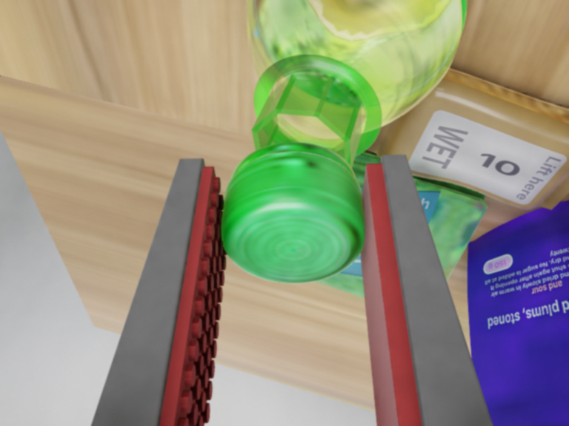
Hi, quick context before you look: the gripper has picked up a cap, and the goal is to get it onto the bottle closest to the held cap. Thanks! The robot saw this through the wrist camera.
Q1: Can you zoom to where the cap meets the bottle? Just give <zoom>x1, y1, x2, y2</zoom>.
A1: <zoom>170, 80, 380, 290</zoom>
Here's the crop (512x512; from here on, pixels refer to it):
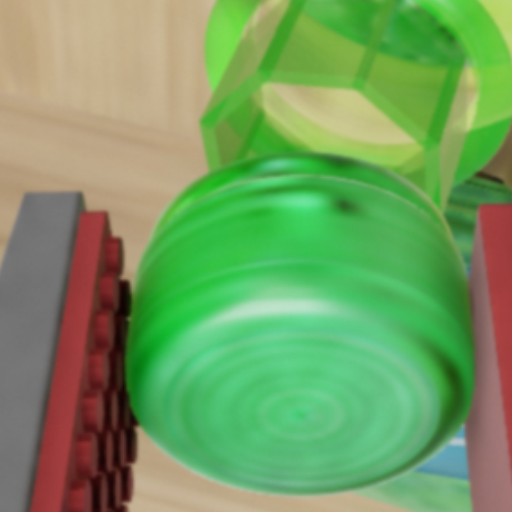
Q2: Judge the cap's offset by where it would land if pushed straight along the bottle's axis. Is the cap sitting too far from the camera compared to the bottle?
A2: Yes
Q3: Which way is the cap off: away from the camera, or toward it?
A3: away
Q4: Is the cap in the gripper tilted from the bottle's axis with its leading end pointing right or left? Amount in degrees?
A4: Left, 15 degrees
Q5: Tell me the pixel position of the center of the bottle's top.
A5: [320, 172]
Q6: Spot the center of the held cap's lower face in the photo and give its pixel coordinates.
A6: [300, 263]
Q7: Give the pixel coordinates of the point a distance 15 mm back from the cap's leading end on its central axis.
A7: [300, 394]
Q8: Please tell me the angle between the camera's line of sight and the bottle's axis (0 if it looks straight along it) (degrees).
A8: 44 degrees
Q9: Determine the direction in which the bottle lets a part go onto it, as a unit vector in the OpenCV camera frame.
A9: [0.28, -0.73, 0.63]
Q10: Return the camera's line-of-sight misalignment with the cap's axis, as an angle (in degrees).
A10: 47 degrees
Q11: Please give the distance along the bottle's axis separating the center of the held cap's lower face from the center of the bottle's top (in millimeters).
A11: 9 mm
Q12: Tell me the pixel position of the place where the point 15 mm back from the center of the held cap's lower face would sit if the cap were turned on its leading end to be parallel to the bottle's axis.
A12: [253, 387]
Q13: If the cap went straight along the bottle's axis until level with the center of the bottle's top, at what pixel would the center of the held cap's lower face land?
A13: [325, 198]
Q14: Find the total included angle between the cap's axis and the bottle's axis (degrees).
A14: 15 degrees
